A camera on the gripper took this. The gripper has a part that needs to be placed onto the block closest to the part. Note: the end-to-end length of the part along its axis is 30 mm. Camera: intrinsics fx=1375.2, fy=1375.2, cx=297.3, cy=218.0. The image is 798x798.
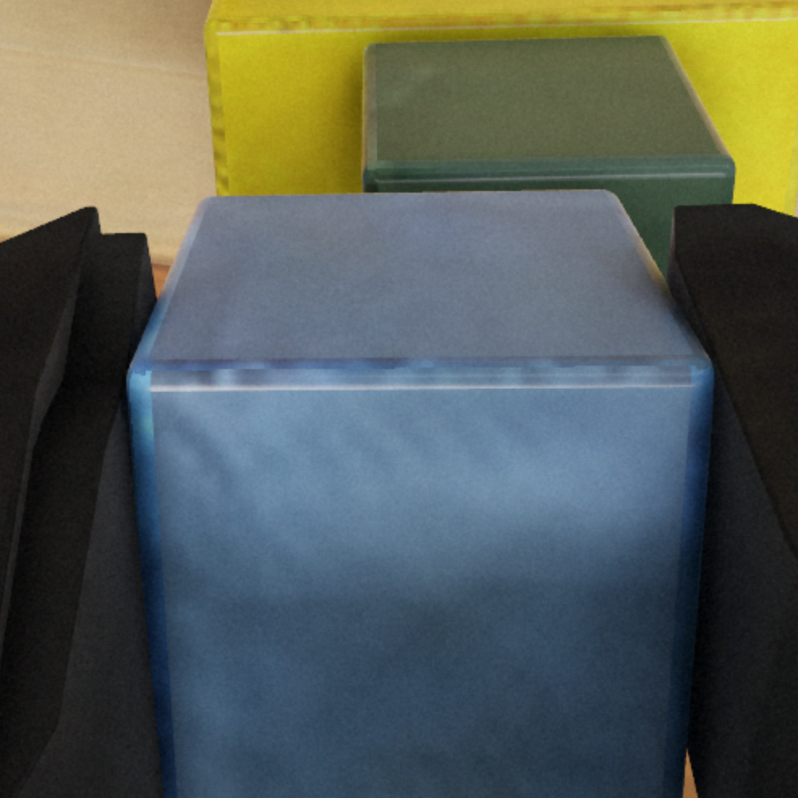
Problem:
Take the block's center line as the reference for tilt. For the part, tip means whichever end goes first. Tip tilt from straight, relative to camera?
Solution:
9° away from the camera.
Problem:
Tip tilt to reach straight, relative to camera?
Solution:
9° toward the camera.
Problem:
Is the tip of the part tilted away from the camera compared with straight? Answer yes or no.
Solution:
yes
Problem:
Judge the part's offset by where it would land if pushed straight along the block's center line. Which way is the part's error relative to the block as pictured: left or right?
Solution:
Left
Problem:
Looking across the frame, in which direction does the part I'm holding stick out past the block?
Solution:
To the left.
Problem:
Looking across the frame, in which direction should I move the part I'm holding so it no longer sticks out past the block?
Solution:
To the right.
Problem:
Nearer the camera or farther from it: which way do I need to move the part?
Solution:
Farther from it.
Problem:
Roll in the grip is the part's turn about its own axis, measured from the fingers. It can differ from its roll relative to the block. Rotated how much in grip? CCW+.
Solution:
-2°
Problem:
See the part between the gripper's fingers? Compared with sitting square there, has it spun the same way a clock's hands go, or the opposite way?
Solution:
It has spun the same way as a clock's hands, by 2°.
